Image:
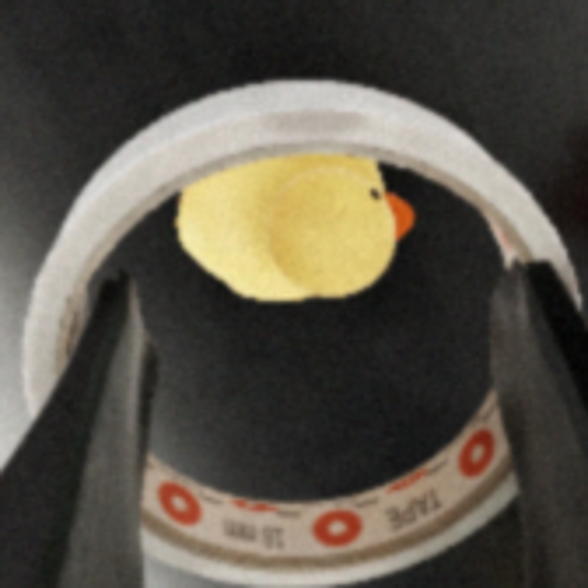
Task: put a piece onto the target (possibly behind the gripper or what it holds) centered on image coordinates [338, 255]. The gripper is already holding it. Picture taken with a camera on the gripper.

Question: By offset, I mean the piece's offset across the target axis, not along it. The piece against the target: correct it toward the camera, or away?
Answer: toward the camera
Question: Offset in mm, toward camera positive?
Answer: -3.0 mm
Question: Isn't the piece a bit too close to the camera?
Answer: No
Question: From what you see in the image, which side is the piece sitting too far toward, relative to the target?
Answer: The left
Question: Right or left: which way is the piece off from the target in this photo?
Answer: It's off to the left.
